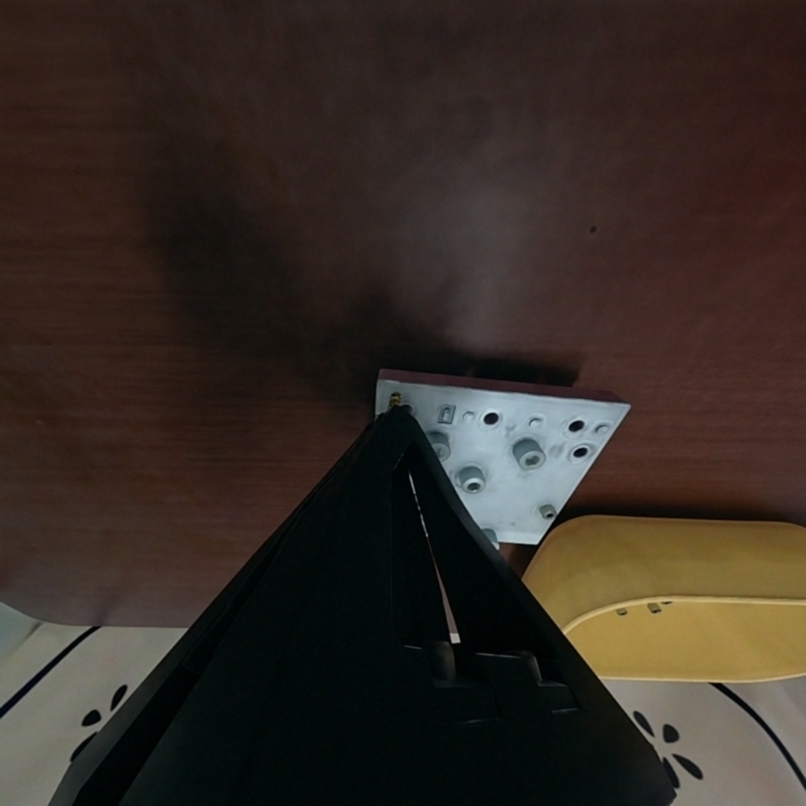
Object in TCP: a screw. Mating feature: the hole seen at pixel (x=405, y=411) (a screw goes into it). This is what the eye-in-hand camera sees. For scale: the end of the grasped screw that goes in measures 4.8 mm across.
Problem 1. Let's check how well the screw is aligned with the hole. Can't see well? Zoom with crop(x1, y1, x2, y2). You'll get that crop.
crop(350, 340, 450, 440)
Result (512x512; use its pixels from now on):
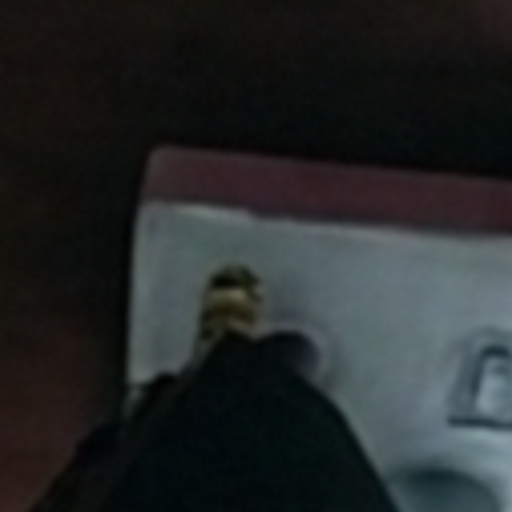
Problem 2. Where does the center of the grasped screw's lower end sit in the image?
x=234, y=282
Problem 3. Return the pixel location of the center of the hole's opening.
x=284, y=363
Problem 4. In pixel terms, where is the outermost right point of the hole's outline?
x=321, y=365
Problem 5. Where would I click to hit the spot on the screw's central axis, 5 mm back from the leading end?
x=228, y=317
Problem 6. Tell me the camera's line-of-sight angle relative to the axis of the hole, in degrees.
33
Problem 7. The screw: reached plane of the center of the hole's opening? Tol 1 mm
Yes
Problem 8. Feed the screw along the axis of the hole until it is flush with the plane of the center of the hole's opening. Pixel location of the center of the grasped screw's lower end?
x=234, y=277
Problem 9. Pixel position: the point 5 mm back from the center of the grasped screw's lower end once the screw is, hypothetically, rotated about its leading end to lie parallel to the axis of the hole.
x=231, y=312
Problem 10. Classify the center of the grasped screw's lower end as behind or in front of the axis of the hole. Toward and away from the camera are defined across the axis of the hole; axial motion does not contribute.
In front
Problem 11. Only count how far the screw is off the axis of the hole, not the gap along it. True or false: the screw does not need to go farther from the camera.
False
